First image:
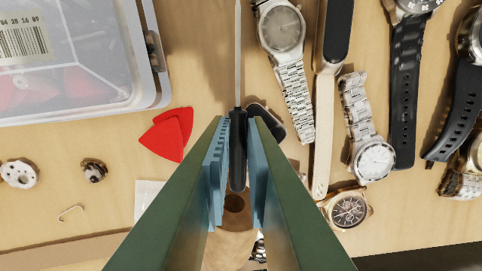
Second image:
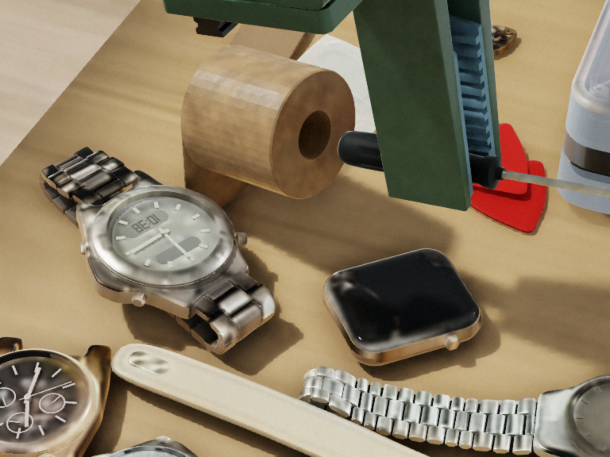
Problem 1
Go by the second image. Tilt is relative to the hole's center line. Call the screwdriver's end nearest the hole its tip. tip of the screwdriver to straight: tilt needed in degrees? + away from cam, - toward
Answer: +7°

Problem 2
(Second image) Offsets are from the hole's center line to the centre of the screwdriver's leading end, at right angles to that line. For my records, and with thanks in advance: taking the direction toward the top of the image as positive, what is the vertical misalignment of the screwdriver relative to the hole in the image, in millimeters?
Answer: -0.7 mm

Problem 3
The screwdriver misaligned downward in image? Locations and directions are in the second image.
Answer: Yes

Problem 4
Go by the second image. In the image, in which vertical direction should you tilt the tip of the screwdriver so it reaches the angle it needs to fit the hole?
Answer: Up

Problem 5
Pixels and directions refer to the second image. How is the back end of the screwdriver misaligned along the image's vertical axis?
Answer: Tilted up

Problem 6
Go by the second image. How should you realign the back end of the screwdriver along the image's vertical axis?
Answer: Tilt it down
